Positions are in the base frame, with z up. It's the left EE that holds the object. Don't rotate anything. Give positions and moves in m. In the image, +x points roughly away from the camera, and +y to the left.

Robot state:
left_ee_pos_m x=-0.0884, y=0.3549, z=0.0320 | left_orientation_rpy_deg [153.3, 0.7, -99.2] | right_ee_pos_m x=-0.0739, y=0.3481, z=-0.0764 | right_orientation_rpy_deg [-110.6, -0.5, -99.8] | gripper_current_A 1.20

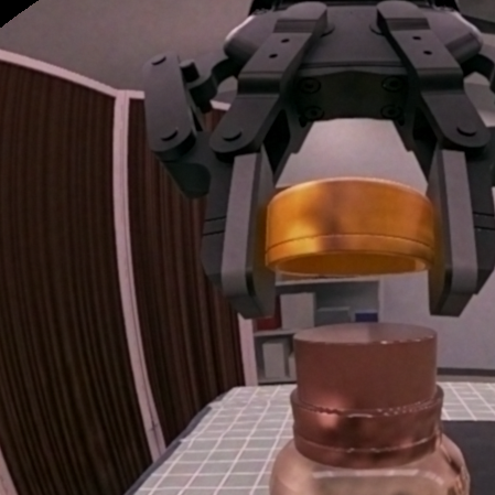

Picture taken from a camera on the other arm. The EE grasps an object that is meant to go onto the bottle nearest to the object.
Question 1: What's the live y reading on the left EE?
0.3549
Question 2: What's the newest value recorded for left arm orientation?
[153.3, 0.7, -99.2]
